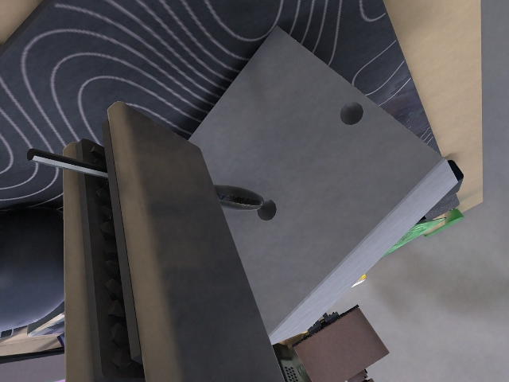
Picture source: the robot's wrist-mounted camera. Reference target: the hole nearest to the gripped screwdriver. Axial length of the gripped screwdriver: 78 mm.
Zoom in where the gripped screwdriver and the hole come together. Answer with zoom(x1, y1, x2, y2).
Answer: zoom(210, 180, 330, 300)
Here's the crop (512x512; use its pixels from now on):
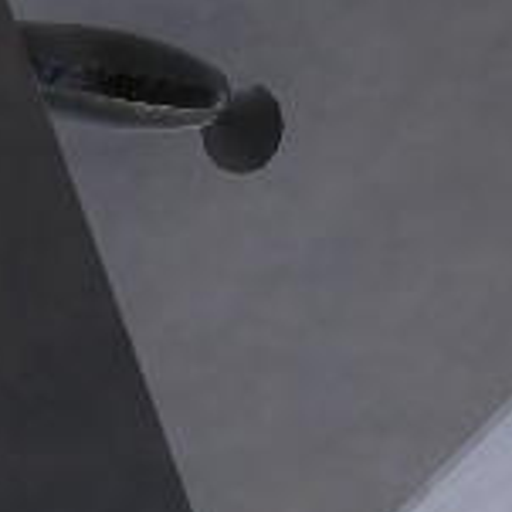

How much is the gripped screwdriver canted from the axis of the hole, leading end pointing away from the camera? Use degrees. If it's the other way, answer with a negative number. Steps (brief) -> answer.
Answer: Leading end at (202, 94)
20 mm back along its center line: (57, 67)
If it were straight, that would be at (56, 63)
The difference has a component of 2.0 px towards the camera
At about 12.23 px/mm, that's 2.0 / 12.23 = 0.2 mm
Its tail end leans asin(0.2 / 20) = 1° that way, so its leading end points away from the camera
Answer: 1

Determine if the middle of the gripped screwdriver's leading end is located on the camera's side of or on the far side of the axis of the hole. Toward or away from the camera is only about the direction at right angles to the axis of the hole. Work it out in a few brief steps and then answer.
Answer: Leading end at (202, 94), hole at (241, 127)
Gap along the axis ≈ 12.7 mm
Pushed straight in, it lands at (276, 110)
Its miss has a component of 31.3 px towards the camera
Scale that way ≈ 10.58 px/mm
Offset = 31.3 / 10.58 = 3.0 mm
Answer: camera's side

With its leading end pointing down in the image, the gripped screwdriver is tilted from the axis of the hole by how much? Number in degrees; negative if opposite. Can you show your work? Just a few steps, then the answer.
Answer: Leading end at (202, 94)
20 mm back along its center line: (57, 67)
If it were straight, that would be at (56, 63)
The difference has a component of 3.7 px down in the image
At about 14.87 px/mm, that's 3.7 / 14.87 = 0.2 mm
Its tail end leans asin(0.2 / 20) = 1° that way, so its leading end points up in the image
Answer: -1

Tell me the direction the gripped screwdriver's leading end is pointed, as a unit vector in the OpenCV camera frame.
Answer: [0.49, 0.11, 0.86]

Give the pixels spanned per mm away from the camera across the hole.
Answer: 10.5
